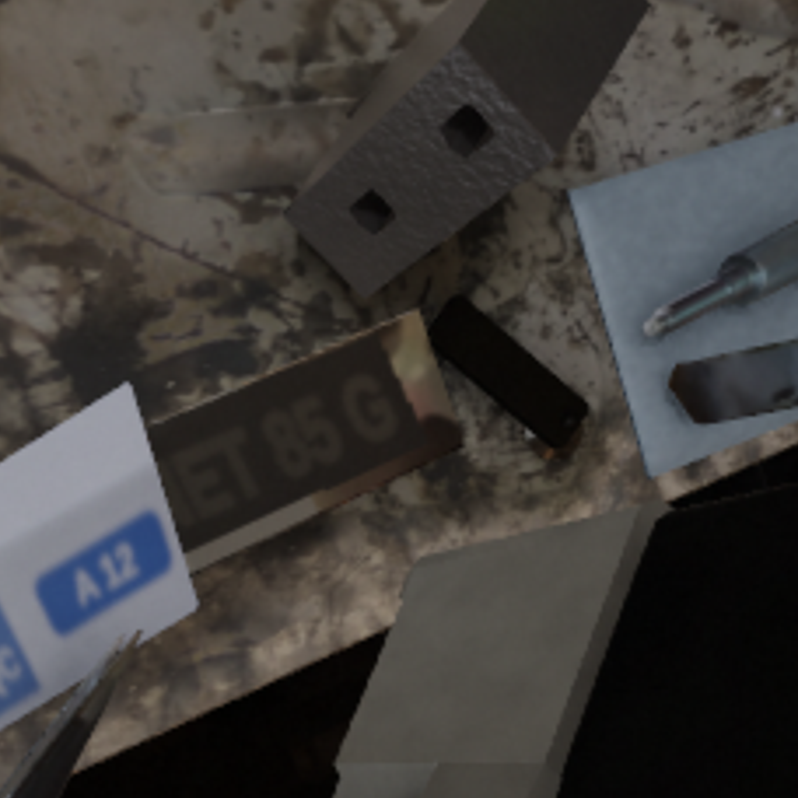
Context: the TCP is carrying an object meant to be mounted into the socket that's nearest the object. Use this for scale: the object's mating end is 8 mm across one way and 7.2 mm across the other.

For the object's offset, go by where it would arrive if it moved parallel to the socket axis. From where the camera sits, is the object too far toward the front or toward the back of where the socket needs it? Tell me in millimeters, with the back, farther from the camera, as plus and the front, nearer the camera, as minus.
-6.2 mm
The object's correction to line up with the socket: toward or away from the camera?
Away
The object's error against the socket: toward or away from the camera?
Toward
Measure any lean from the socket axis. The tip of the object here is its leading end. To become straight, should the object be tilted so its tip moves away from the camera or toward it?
It should be tilted so its tip moves away from the camera.
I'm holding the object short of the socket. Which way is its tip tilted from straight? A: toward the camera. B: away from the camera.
A
